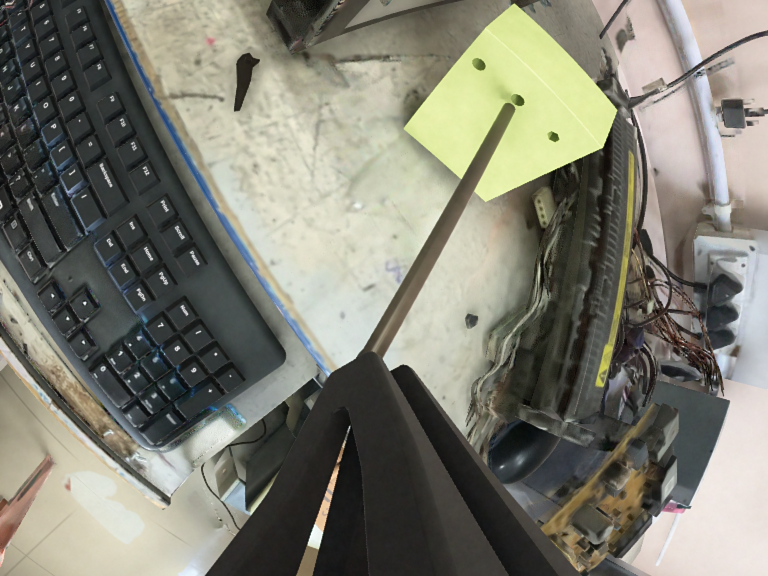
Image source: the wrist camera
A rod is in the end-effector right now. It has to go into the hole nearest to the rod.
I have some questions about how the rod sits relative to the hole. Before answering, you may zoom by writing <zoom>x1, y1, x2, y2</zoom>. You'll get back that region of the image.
<zoom>450, 70, 550, 170</zoom>
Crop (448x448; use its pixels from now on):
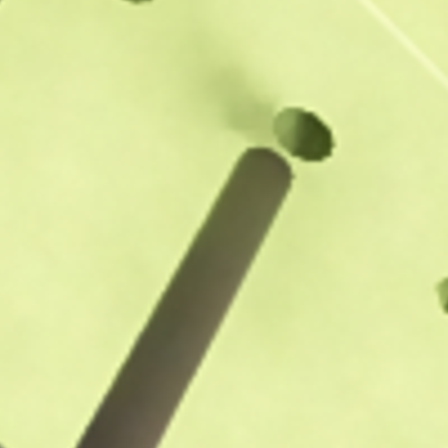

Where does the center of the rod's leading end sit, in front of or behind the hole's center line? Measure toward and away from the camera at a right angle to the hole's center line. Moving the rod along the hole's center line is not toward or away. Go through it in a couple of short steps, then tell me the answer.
Leading end at (265, 172), hole at (303, 135)
Gap along the axis ≈ 5.4 mm
Pushed straight in, it lands at (287, 142)
Its miss has a component of 15.0 px away from the viewer
Scale that way ≈ 7.59 px/mm
Offset = 15.0 / 7.59 = 2.0 mm
So: Behind

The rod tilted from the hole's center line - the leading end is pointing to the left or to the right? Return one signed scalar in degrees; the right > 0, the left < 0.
-5

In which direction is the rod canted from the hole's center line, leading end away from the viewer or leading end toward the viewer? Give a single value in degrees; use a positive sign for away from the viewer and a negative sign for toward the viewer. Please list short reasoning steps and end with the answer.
Leading end at (265, 172)
30 mm back along its center line: (165, 358)
If it were straight, that would be at (118, 368)
The difference has a component of 32.1 px toward the viewer
At about 7.55 px/mm, that's 32.1 / 7.55 = 4.3 mm
Its back end leans asin(4.3 / 30) = 8° that way, so its leading end points away from the viewer
So: 8

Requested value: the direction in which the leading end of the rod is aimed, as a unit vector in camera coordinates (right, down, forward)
[0.48, -0.80, 0.35]
